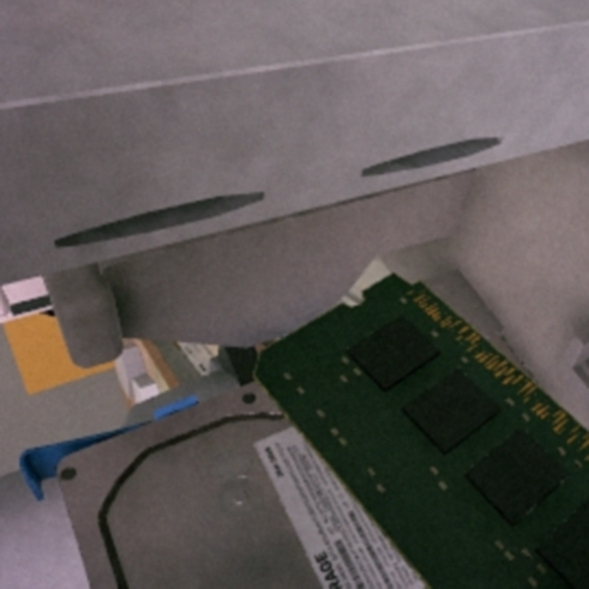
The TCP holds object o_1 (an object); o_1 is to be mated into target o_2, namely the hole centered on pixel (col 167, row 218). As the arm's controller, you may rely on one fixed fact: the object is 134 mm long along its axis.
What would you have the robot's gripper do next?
Swing the object's back end 10° to the left, pivoting on its leading end. Move the object 14 mm to the left and 12 mm nearer to the camera. Then slide it straight in.
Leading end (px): (327, 313)
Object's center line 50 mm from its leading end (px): (562, 554)
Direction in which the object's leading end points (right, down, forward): [-0.66, -0.58, 0.48]
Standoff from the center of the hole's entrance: 23 mm
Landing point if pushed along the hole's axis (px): (269, 220)
